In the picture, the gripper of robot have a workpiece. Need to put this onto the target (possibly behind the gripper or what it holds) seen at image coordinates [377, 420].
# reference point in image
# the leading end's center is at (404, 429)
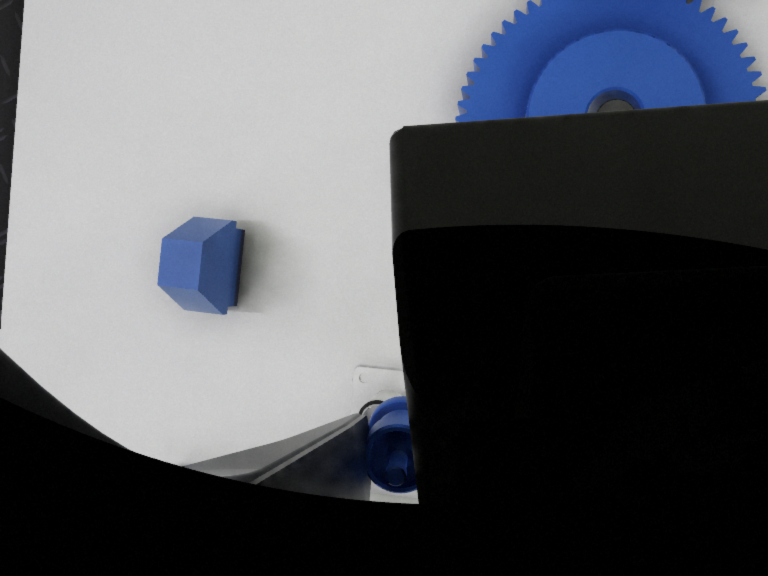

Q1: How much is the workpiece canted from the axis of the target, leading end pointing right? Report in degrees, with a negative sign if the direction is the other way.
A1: -3.8
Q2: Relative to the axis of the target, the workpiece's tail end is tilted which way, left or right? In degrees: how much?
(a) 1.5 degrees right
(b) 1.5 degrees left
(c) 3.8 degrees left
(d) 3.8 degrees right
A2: d
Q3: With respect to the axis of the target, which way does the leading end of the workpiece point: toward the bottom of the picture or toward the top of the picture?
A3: up
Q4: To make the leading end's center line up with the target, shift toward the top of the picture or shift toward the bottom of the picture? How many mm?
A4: 1.4 mm up
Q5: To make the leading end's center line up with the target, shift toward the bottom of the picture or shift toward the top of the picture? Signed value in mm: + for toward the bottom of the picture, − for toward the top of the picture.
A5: -1.4
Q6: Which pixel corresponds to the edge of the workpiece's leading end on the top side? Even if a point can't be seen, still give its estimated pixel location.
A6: (403, 395)
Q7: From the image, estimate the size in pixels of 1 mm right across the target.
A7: 4.8
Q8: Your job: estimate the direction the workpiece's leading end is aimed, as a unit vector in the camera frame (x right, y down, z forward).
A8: [0.10, -0.17, 0.98]
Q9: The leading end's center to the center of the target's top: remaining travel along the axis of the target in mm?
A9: Hard to tell from nearly end-on: about 0 to 13 mm. A look from the side would settle it.
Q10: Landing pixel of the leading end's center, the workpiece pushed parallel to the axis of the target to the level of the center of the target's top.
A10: (405, 428)
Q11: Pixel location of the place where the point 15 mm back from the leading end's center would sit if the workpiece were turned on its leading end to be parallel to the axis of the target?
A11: (393, 446)
